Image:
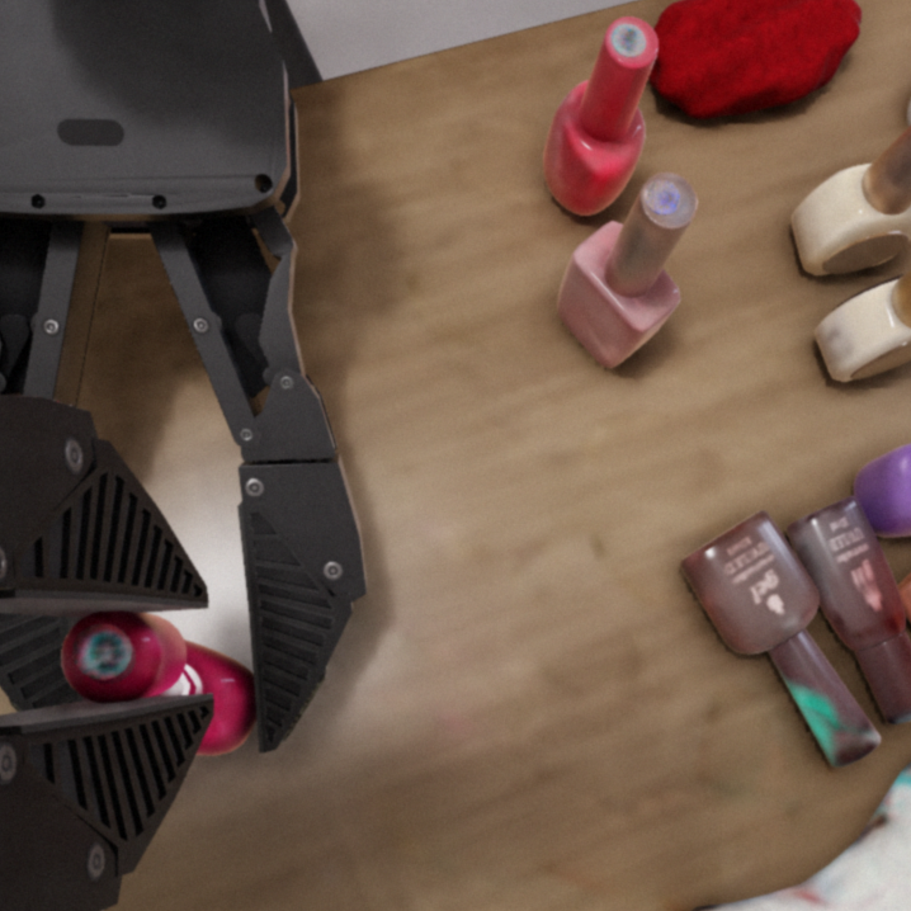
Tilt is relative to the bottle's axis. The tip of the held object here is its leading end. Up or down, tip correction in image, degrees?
Down 4.4°
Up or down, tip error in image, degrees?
Up 4.4°
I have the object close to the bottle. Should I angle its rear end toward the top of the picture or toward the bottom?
Top
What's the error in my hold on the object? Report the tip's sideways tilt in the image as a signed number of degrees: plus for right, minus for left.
-2.3°
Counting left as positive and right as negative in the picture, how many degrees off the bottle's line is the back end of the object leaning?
-2.3°
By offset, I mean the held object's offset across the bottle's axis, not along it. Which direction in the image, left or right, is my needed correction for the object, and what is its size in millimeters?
Left, 2.1 mm
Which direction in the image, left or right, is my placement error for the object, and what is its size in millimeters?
Right, 2.1 mm
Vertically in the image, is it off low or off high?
High
